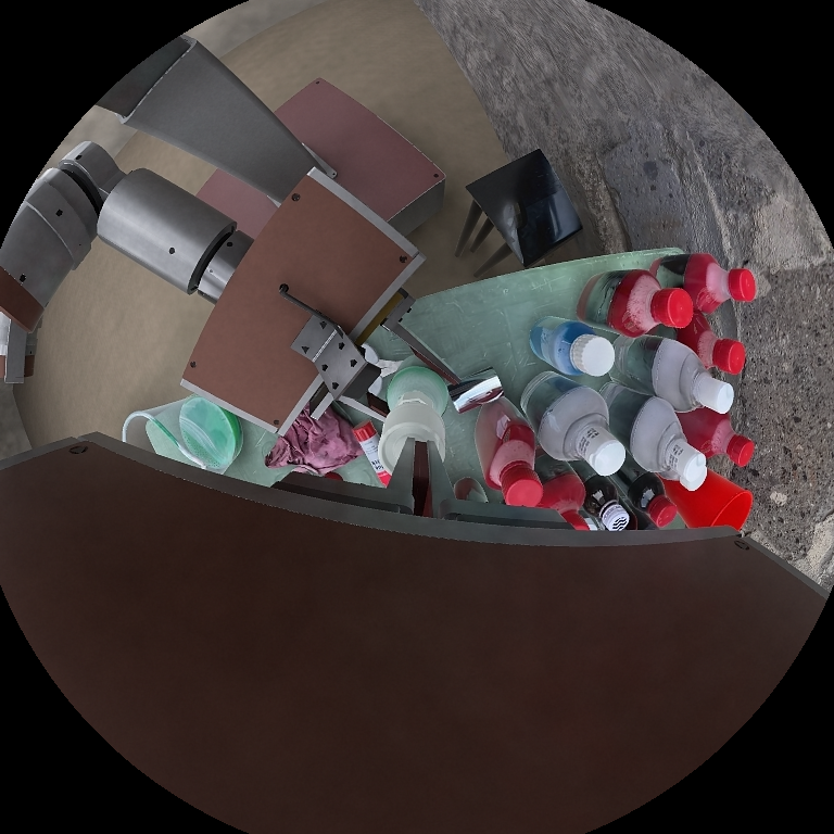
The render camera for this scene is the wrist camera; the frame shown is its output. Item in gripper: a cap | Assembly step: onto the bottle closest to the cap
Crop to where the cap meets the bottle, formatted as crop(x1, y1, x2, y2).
crop(340, 380, 470, 510)
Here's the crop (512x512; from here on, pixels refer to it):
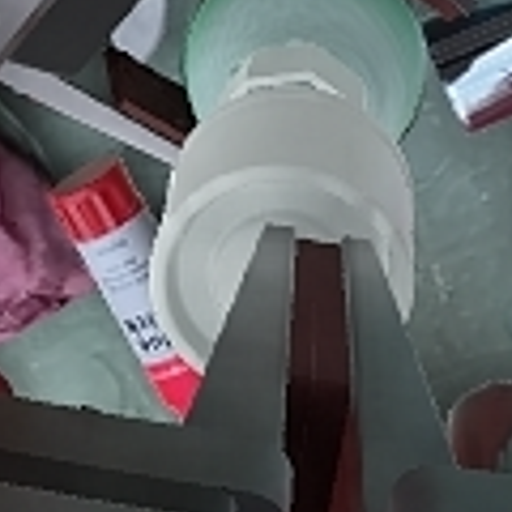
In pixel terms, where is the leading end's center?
(291,197)
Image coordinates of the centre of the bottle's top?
(288,150)
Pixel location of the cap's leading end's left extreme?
(172,177)
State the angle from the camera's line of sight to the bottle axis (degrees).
20 deg
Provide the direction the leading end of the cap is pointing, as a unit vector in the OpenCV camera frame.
[0.04, -0.35, 0.94]
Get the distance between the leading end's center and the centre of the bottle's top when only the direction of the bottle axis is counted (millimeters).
28.3 mm
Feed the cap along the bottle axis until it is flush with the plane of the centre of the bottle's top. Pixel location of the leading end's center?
(303,127)
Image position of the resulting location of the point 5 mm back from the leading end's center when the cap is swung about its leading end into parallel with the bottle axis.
(289,212)
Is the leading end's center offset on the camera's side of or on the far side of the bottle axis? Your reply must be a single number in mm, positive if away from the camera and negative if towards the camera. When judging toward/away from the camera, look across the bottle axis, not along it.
-4.1
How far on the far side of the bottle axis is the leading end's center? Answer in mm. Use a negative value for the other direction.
-4.1
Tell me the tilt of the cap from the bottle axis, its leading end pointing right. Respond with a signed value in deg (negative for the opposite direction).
-1
